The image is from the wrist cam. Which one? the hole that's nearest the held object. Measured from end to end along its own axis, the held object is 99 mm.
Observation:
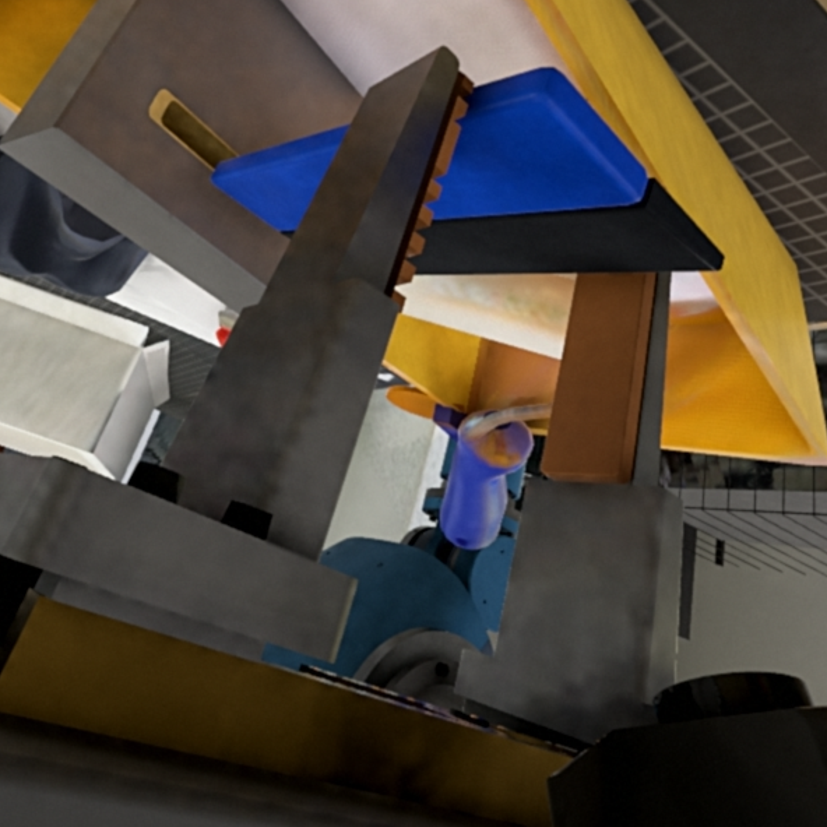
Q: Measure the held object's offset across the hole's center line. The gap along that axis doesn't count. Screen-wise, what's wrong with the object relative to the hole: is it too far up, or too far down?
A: It's too far down on the screen.
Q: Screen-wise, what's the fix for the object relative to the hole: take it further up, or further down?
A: Take it further up on the screen.
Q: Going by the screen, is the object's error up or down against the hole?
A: The error is down on the screen.
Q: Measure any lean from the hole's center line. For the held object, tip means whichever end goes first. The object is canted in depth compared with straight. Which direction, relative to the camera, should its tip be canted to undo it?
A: Toward the camera
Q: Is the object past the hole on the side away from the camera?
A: Yes
